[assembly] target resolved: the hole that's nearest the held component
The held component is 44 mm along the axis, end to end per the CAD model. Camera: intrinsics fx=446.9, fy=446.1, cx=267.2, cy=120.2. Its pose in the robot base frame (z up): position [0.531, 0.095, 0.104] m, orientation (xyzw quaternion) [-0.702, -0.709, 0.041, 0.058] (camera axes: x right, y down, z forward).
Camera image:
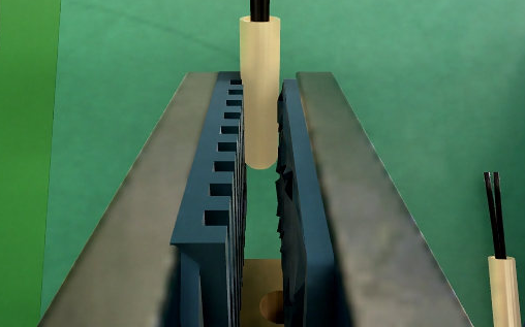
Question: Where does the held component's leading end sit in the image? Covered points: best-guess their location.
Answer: (260, 163)

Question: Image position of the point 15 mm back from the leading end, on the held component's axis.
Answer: (259, 74)

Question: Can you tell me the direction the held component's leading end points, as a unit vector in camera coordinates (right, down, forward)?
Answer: [-0.01, 0.93, 0.38]

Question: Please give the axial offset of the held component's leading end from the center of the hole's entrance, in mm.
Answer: 20.3

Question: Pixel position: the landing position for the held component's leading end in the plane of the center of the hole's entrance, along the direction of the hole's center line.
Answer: (258, 269)

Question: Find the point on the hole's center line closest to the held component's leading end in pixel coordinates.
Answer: (286, 190)

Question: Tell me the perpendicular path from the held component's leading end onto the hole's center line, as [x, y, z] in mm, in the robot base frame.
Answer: [4.1, 3.7, 8.1]

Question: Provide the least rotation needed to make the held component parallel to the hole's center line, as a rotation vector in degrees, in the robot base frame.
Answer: [0, -3, -1]

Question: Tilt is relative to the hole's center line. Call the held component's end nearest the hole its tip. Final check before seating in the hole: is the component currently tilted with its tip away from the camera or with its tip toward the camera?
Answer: It is tilted with its tip 3° away from the camera.

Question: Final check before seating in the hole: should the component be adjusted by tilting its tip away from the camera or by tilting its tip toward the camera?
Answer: It should be adjusted by tilting its tip 3° toward the camera.

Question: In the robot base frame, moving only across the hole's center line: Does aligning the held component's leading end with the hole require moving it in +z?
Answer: yes

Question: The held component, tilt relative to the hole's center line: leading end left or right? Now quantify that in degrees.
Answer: 1° right

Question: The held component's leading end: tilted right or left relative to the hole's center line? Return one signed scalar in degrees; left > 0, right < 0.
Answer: -1

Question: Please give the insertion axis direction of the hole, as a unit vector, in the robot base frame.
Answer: [0.89, 0.00, -0.45]

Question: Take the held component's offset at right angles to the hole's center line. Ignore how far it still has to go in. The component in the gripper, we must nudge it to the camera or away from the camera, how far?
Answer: To the camera, 8.9 mm.

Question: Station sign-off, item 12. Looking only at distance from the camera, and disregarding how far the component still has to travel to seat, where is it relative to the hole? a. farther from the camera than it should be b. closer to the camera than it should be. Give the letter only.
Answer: a
